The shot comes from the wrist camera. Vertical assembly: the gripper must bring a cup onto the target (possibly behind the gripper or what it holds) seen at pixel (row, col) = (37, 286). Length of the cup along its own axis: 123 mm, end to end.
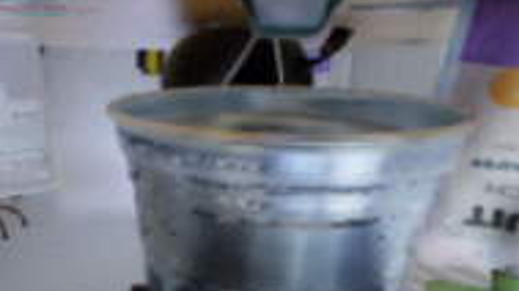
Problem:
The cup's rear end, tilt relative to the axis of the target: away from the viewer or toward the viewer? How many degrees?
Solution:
away, 4.3°
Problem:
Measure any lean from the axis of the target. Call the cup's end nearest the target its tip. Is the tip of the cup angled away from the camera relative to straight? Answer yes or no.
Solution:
no
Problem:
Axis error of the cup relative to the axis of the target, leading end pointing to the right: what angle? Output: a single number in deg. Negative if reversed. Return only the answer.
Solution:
-0.4
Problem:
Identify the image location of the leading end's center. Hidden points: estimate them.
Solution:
x=279, y=101
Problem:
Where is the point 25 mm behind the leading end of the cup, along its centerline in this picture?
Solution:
x=272, y=186
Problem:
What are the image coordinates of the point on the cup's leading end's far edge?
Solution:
x=280, y=84
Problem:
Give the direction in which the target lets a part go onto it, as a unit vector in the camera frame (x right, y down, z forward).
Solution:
[0.02, -0.96, -0.29]
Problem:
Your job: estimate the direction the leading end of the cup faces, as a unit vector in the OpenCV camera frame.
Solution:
[0.00, -0.93, -0.36]
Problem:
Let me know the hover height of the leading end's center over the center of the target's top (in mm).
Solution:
16.6 mm
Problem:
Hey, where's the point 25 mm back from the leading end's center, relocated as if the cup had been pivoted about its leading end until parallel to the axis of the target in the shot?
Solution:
x=271, y=188
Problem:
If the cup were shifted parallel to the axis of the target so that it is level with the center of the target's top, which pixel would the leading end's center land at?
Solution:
x=284, y=37
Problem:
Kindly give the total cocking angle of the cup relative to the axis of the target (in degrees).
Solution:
4.3°
